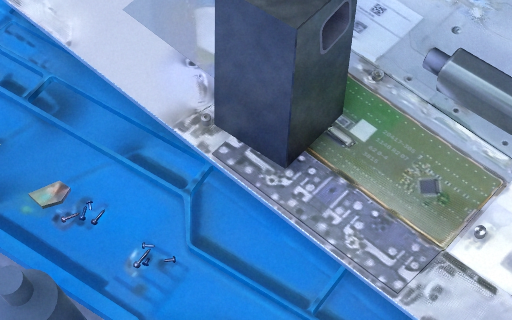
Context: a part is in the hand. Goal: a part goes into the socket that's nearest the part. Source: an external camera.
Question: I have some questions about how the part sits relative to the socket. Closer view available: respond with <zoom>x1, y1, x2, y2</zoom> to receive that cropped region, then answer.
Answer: <zoom>202, 0, 512, 310</zoom>
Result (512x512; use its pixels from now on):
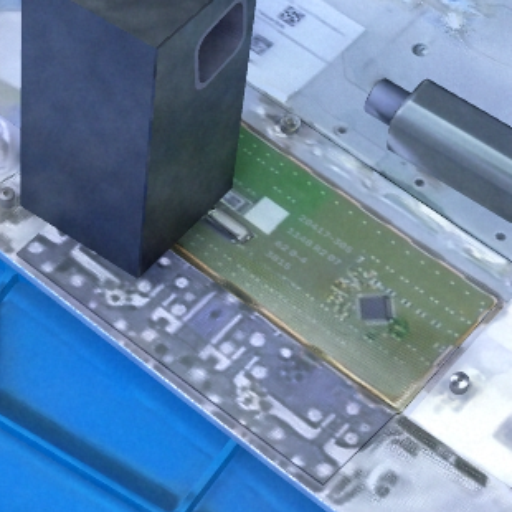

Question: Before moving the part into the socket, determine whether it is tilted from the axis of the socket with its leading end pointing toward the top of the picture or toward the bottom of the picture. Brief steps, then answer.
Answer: Leading end at (374,94)
30 mm back along its center line: (477,155)
If it were straight, that would be at (479,152)
The difference has a component of 3.8 px toward the bottom of the picture
At about 4.21 px/mm, that's 3.8 / 4.21 = 0.9 mm
Its back end leans asin(0.9 / 30) = 2° that way, so its leading end points toward the top of the picture
Final answer: up

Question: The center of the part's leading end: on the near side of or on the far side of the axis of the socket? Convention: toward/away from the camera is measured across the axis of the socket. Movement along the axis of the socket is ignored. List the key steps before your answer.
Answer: Leading end at (374,94), socket at (221,42)
Gap along the axis ≈ 39.7 mm
Pushed straight in, it lands at (243,22)
Its miss has a component of 10.2 px to the far side
Scale that way ≈ 1.51 px/mm
Offset = 10.2 / 1.51 = 6.8 mm
Final answer: far side

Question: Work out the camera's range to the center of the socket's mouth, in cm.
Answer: 49.1 cm

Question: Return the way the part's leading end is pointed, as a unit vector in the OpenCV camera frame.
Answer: [-0.77, -0.52, 0.37]
